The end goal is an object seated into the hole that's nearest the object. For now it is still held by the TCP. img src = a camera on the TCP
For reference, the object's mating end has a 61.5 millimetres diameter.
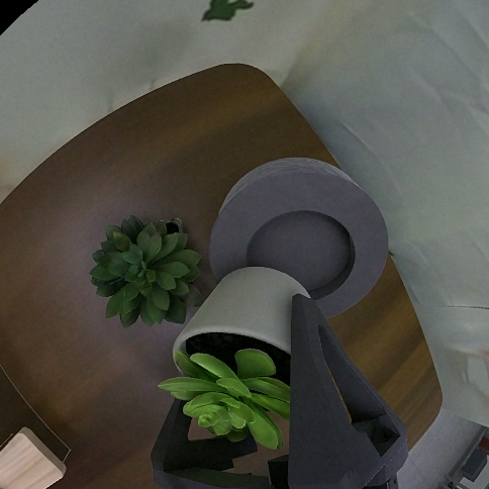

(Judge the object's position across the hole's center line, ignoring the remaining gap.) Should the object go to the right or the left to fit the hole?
It should go to the right.
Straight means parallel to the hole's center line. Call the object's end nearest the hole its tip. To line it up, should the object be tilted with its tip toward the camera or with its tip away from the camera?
Tilt it 3° with its tip toward the camera.
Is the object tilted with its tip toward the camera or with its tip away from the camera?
It's tilted 3° with its tip away from the camera.
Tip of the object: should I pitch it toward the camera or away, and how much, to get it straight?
Toward, 3°
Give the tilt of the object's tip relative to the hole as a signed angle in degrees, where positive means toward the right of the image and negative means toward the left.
+10°
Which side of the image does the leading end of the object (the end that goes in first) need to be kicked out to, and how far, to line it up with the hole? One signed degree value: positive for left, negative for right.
10°
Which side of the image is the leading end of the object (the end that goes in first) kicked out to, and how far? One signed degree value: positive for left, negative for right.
-10°
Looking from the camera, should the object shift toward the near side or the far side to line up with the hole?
Near side
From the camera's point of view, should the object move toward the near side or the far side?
Toward the near side.
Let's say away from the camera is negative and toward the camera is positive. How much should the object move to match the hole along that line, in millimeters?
+25.2 mm
